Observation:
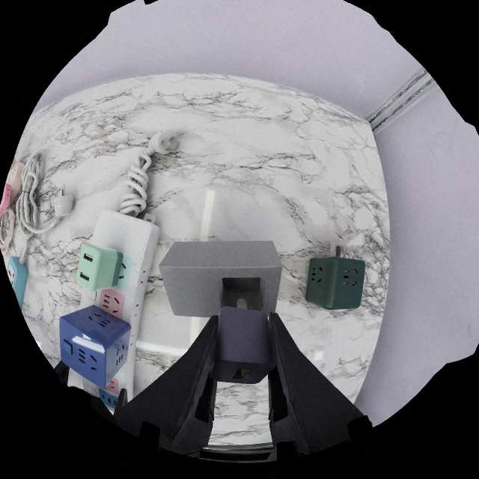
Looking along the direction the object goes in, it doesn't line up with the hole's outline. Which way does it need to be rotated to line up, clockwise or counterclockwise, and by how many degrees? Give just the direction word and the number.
counterclockwise 15
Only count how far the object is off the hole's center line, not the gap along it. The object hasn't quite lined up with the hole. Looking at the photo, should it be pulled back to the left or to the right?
It should be pulled back to the right.
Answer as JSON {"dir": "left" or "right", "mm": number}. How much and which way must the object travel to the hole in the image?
{"dir": "right", "mm": 2}
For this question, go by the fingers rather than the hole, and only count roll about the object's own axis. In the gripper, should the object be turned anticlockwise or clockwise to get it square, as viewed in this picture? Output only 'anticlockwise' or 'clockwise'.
anticlockwise
